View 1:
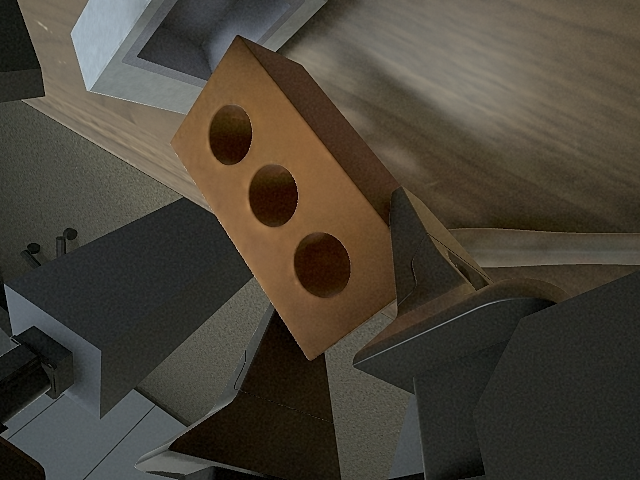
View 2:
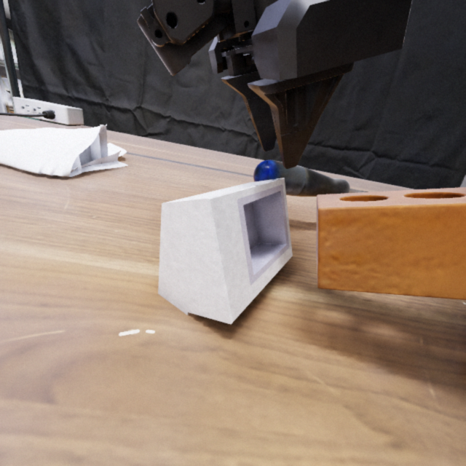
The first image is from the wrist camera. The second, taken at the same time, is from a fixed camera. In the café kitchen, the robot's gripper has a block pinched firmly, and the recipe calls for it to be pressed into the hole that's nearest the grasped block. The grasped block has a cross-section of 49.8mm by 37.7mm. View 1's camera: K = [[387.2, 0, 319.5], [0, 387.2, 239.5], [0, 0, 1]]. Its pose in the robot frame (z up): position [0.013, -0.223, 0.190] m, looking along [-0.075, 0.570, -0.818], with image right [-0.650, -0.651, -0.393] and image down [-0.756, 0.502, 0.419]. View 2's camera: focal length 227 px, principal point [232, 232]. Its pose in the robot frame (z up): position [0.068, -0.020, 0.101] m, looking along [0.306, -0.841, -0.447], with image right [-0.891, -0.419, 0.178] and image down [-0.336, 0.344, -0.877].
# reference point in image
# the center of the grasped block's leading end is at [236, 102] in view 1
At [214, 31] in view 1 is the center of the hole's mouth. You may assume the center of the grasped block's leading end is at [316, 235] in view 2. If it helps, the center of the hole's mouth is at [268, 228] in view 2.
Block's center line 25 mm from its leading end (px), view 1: [270, 148]
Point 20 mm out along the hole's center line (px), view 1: [230, 72]
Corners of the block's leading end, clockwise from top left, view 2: [316, 194], [318, 208], [317, 289], [316, 252]
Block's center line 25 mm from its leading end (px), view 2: [369, 235]
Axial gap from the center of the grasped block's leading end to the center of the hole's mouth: 30.0 mm
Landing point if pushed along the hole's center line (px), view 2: [266, 234]
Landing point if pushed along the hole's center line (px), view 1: [214, 40]

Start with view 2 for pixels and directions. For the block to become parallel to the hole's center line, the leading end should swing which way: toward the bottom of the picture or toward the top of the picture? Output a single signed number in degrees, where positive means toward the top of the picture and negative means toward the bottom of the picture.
0.0

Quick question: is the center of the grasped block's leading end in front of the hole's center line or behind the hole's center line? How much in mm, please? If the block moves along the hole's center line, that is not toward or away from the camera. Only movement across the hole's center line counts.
3.2 mm in front

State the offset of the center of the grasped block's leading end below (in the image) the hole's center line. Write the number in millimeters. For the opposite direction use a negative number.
3.9

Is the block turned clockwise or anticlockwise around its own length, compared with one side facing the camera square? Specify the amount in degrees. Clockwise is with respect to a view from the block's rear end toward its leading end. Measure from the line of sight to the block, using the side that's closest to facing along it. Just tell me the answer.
16.1 degrees anticlockwise

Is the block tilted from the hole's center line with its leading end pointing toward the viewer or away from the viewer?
Toward

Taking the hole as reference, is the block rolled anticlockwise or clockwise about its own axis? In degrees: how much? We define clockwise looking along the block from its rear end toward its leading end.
1.3 degrees clockwise

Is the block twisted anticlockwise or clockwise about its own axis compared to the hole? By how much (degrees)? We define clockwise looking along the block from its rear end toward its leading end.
1.3 degrees clockwise

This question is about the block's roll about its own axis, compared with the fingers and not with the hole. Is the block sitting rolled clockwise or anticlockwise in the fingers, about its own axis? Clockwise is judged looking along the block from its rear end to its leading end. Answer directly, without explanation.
Clockwise
